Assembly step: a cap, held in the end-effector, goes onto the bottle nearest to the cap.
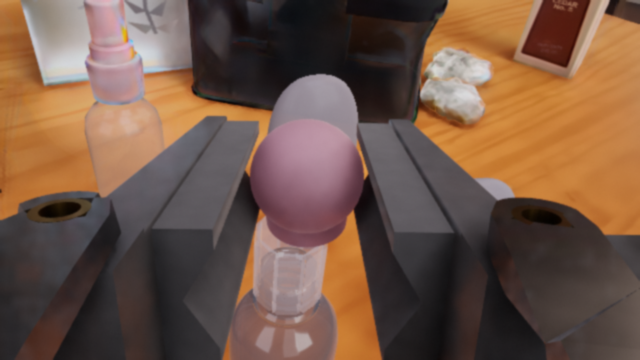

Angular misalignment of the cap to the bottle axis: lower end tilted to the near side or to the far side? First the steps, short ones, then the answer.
If it were straight, the cap would be seen about 48° from end-on
It's seen about 46° from end-on
Its rear end leans 48 - 46 = 2° to the near side, so its lower end points to the far side
=> Far side

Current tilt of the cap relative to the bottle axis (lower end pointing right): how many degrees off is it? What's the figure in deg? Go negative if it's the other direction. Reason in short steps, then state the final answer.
Lower end at (306, 218)
20 mm back along its center line: (307, 150)
If it were straight, that would be at (313, 149)
The difference has a component of 5.9 px left
At about 4.65 px/mm, that's 5.9 / 4.65 = 1.3 mm
Its rear end leans asin(1.3 / 20) = 4° that way, so its lower end points right
=> +4

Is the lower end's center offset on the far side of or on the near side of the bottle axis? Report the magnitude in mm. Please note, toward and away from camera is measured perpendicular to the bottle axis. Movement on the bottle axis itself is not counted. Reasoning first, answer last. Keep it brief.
Lower end at (306, 218), bottle at (291, 231)
Gap along the axis ≈ 3.7 mm
Pushed straight on, it lands at (305, 229)
Its miss has a component of 3.2 px to the far side
Scale that way ≈ 2.83 px/mm
Offset = 3.2 / 2.83 = 1.1 mm
=> Far side, 1.1 mm

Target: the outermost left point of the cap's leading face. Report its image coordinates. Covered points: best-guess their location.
(266, 216)

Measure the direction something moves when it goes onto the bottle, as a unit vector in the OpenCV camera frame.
[-0.09, 0.79, 0.60]

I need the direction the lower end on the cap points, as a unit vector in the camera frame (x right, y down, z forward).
[-0.03, 0.78, 0.63]

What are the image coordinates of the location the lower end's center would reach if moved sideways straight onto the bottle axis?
(292, 220)
